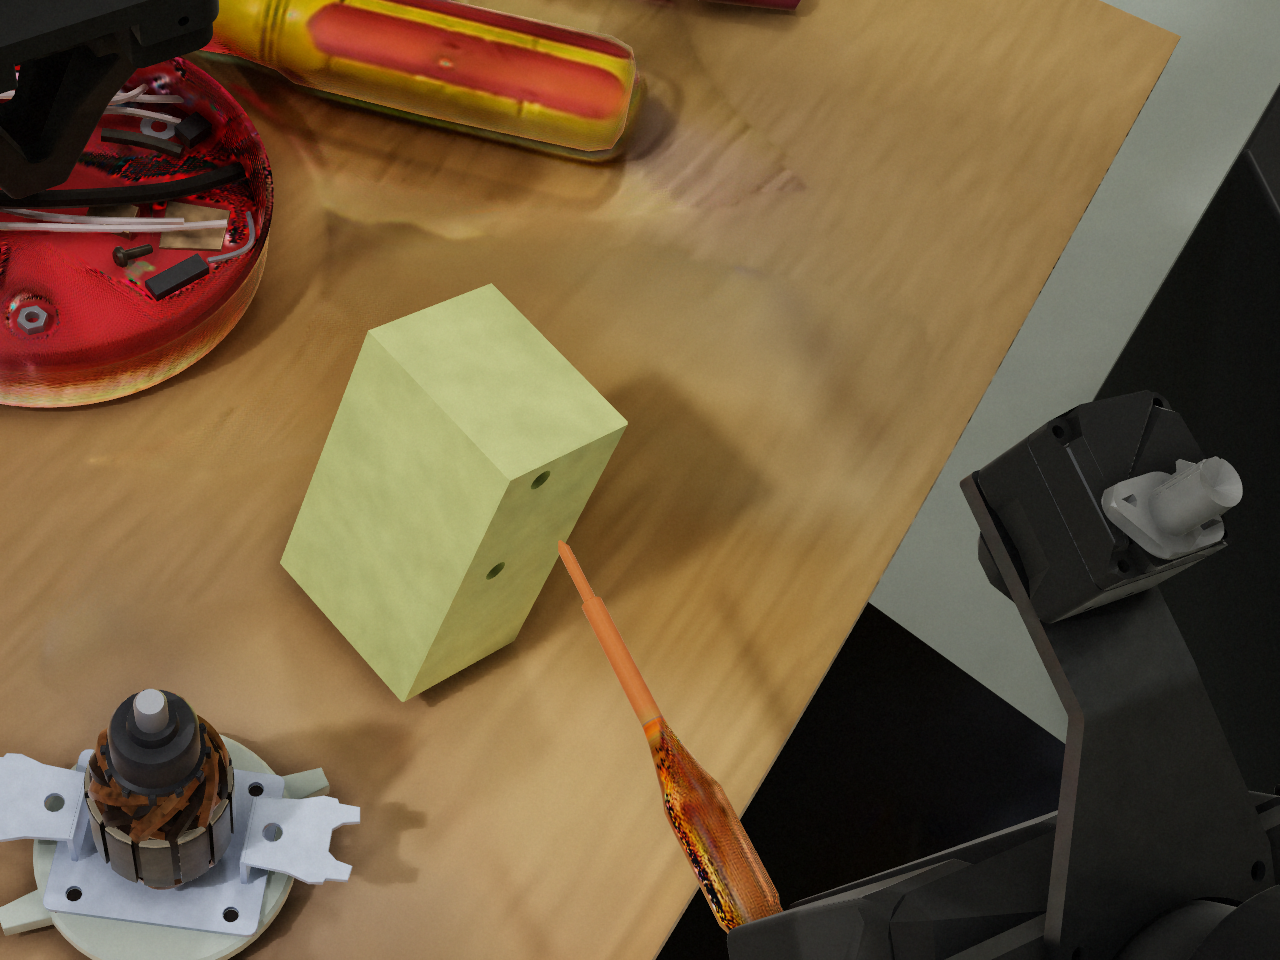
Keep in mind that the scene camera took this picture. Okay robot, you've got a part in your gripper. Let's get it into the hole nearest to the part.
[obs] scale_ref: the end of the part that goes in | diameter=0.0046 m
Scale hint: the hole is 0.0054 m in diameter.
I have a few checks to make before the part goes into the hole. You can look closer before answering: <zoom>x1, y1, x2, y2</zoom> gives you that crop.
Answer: <zoom>470, 410, 720, 660</zoom>
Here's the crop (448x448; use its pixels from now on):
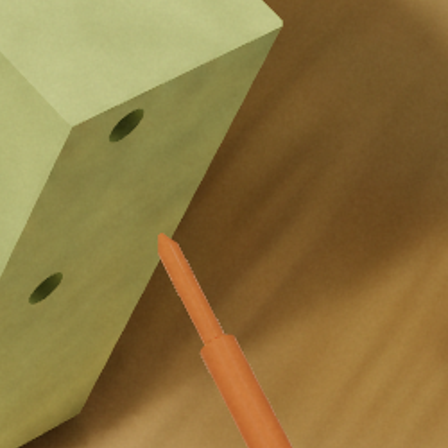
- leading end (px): (160, 234)
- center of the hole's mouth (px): (126, 125)
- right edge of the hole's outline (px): (143, 109)
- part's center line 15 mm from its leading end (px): (217, 344)
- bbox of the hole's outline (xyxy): [108, 108, 144, 142]
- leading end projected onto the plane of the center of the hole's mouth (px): (96, 166)
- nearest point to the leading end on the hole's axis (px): (190, 193)
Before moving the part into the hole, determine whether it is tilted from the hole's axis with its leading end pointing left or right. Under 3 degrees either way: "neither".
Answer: right
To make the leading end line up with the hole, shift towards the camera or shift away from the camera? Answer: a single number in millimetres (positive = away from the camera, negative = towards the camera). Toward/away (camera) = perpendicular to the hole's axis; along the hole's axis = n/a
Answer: -3.3
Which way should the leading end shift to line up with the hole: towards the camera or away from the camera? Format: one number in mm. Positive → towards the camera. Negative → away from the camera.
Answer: +3.3
